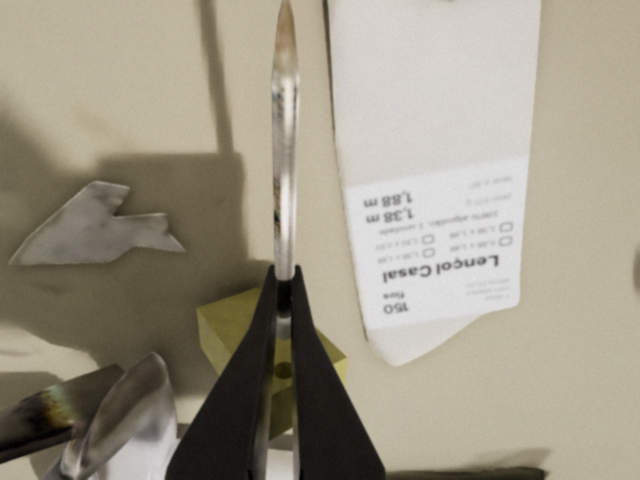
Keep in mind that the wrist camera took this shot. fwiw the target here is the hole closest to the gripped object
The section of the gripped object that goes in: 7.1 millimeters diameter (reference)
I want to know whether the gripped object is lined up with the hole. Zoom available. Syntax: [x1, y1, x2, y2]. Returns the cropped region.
[200, 250, 360, 410]
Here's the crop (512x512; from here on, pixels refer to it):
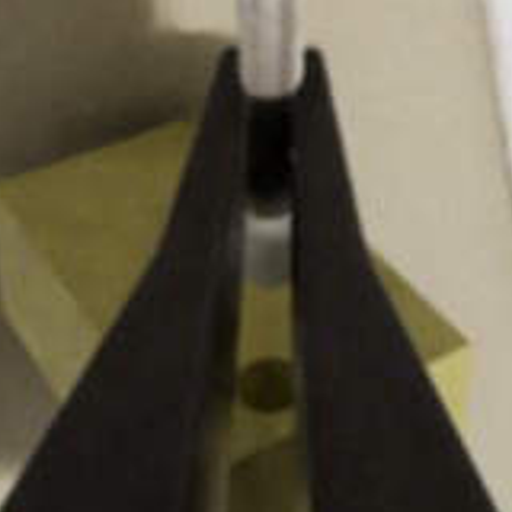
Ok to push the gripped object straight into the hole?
No. Swing the gripped object's rear end 13.3 degrees farther from the camera, pivoting on its leading end. Then guide it straight in.
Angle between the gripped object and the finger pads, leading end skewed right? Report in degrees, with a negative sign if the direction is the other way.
+0.1
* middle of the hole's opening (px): [270, 384]
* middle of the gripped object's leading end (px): [269, 266]
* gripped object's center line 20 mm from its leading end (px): [270, 167]
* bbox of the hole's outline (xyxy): [233, 358, 307, 412]
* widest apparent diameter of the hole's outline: 74 px
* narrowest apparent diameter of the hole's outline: 55 px
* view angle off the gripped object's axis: 35.7 degrees
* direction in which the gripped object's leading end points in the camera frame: [-0.06, 0.74, 0.67]
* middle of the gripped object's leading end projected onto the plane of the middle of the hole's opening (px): [267, 388]
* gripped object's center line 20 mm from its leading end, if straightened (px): [271, 141]
